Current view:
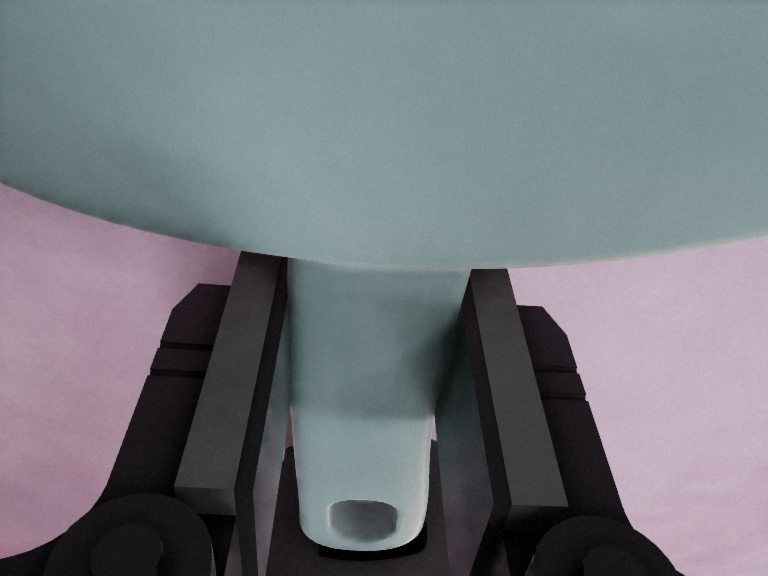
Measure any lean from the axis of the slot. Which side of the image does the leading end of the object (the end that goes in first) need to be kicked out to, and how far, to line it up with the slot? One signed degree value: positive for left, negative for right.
-3.0°
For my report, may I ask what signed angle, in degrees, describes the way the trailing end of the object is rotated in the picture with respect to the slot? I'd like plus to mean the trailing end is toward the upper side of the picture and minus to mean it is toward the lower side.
+11.6°
